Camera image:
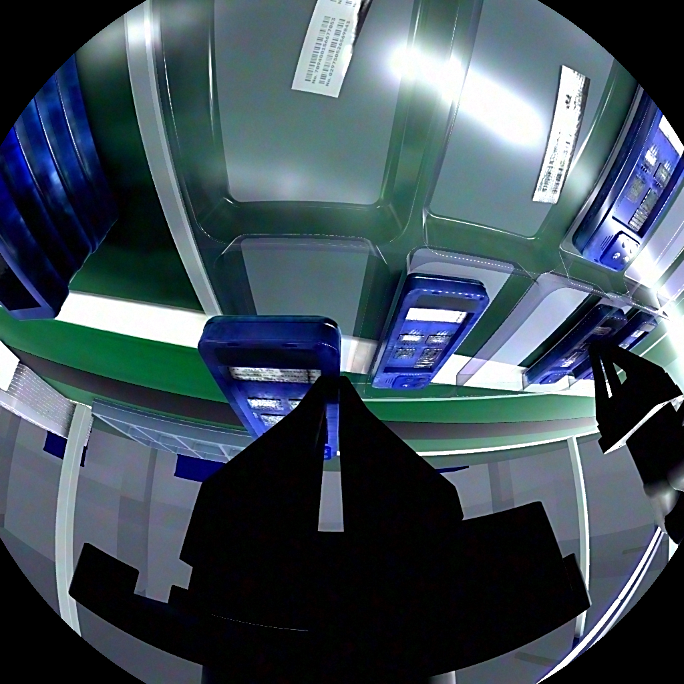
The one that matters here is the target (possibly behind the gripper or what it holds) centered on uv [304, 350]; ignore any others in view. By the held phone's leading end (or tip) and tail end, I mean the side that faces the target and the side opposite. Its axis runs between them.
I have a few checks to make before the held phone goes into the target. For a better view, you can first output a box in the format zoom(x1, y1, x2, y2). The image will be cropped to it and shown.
zoom(90, 130, 460, 500)
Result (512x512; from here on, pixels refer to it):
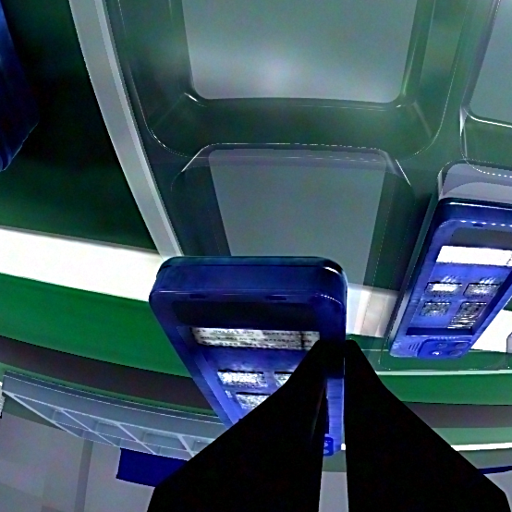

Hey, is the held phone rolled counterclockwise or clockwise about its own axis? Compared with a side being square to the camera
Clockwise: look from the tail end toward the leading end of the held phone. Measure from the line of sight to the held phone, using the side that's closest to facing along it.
Counterclockwise

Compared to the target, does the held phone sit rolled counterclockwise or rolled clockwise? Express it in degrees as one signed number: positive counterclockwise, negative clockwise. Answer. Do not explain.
3

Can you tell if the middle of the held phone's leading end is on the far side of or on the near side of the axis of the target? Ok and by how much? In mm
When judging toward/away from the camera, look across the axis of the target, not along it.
8.6 mm to the near side

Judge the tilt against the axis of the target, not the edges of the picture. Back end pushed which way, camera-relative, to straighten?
Away from the camera.

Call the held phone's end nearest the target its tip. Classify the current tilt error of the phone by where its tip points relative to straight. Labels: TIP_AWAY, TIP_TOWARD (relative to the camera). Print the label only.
TIP_AWAY
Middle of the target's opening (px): [296, 304]
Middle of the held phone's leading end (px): [281, 373]
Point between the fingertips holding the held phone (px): [335, 355]
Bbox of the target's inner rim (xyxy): [160, 169, 424, 369]
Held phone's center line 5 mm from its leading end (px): [280, 384]
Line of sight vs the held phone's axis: 62°
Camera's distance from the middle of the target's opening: 17.5 cm
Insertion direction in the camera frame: [0.00, -0.84, 0.55]
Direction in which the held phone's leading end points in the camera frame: [0.00, -0.75, 0.66]
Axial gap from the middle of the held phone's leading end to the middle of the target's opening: 37.5 mm
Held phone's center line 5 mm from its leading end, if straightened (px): [280, 385]
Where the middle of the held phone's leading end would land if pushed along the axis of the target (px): [288, 293]
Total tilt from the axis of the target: 8°
